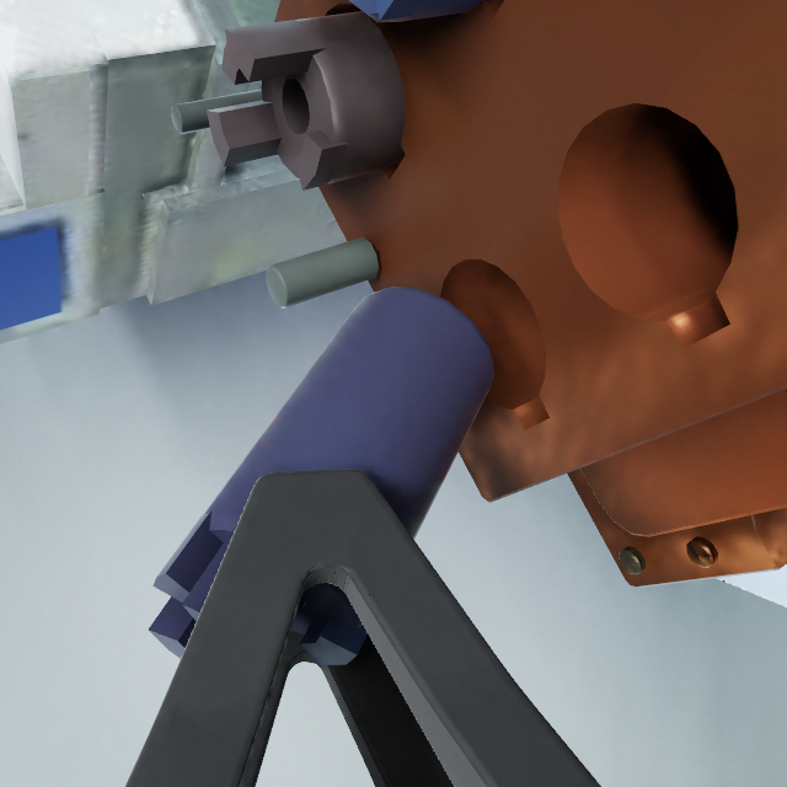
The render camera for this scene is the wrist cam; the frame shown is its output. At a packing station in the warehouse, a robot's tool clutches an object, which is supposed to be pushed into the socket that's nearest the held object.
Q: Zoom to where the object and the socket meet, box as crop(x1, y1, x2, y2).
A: crop(170, 130, 660, 620)
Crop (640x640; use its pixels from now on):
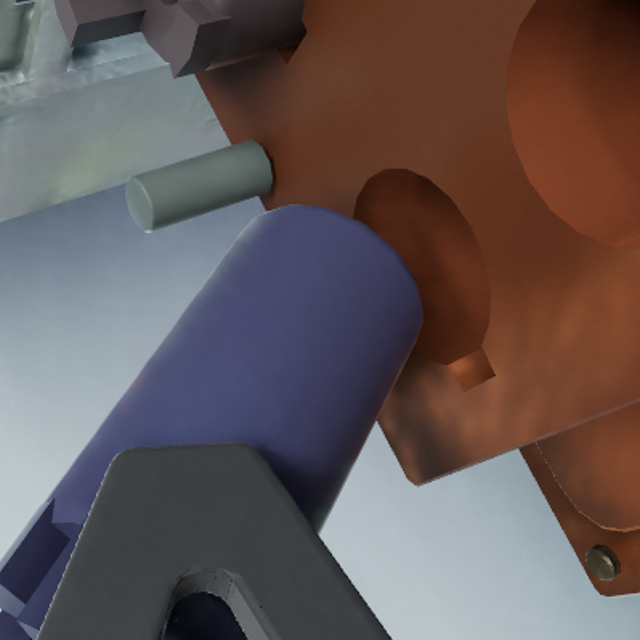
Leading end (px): (326, 285)
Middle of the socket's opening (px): (423, 281)
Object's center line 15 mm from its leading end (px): (280, 361)
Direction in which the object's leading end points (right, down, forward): [0.42, -0.69, 0.59]
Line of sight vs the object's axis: 49.9°
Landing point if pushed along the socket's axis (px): (399, 255)

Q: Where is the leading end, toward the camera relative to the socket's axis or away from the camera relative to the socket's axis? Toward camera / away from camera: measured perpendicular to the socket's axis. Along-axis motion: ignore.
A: Away

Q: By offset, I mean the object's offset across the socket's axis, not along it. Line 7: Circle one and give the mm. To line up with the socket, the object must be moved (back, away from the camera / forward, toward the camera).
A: Forward, toward the camera, 3.0 mm

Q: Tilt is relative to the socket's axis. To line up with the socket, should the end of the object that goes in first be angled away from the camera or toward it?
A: toward

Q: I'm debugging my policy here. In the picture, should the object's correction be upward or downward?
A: Downward

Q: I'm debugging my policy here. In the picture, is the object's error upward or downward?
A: Upward

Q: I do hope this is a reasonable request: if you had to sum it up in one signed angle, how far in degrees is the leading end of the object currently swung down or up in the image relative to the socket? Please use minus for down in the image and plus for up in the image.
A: +27.1°

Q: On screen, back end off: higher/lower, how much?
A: Lower, 27.1°
